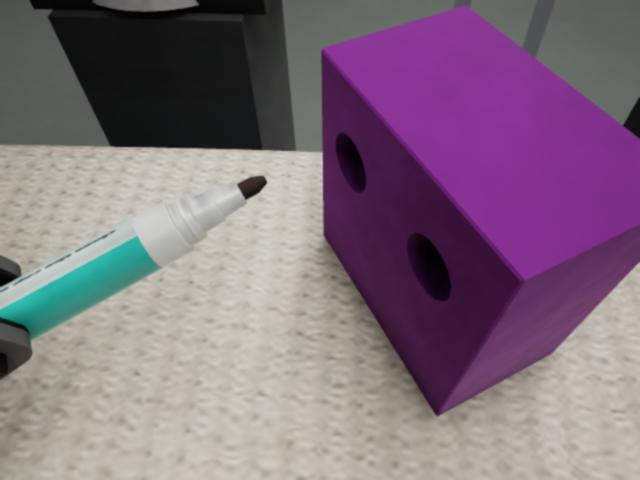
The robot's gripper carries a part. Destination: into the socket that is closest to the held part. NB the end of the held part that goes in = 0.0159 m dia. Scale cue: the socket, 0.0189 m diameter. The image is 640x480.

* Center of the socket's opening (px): (350, 163)
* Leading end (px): (265, 178)
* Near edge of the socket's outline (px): (361, 159)
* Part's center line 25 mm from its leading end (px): (185, 222)
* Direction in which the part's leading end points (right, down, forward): [0.87, -0.49, 0.09]
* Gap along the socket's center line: 26.2 mm
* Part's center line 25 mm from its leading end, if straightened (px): (178, 210)
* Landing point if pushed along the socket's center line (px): (348, 148)
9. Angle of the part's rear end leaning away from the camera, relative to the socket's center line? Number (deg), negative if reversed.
8
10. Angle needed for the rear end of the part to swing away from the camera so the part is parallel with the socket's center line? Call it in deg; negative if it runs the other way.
-8
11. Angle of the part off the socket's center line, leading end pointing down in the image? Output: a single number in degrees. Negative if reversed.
-8
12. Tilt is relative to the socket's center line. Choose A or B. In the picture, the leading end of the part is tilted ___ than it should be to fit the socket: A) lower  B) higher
B
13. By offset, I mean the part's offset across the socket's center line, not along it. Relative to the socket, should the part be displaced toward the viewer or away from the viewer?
Away from the viewer
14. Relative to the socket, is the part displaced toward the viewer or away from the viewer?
Toward the viewer
